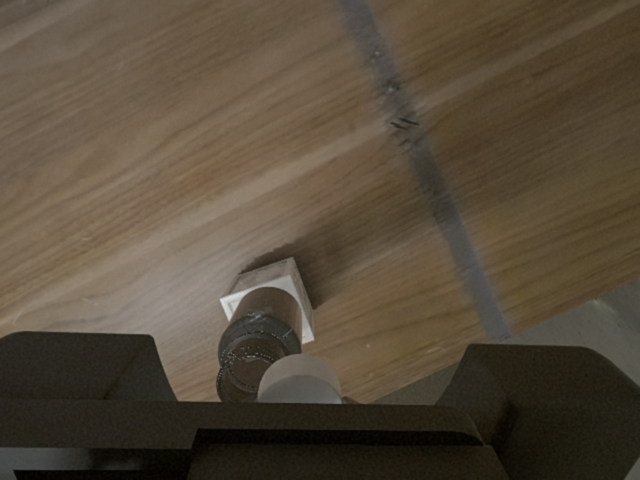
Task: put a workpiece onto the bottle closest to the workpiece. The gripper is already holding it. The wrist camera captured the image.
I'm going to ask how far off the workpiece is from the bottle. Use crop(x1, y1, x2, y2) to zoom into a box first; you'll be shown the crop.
crop(150, 170, 460, 480)
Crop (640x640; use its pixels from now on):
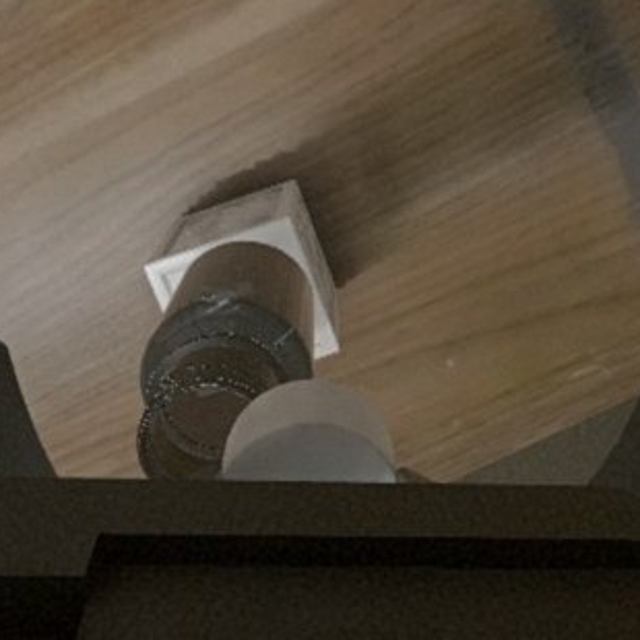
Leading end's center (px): (309, 459)
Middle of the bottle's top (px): (209, 447)
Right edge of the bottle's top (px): (282, 455)
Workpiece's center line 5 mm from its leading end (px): (309, 472)
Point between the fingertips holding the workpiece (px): (303, 483)
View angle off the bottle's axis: 35°
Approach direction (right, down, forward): [-0.04, -0.19, 0.98]
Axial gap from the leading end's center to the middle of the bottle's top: 4.2 mm
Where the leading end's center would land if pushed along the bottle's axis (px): (309, 447)
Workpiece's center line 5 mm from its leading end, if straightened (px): (308, 473)

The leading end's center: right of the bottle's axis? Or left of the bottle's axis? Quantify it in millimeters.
Right, 22.5 mm

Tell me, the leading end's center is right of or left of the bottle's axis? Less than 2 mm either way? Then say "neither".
Right

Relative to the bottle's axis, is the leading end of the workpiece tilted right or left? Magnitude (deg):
0°

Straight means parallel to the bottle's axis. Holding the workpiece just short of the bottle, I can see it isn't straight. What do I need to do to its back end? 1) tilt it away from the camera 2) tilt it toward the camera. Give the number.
1
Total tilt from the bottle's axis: 5°
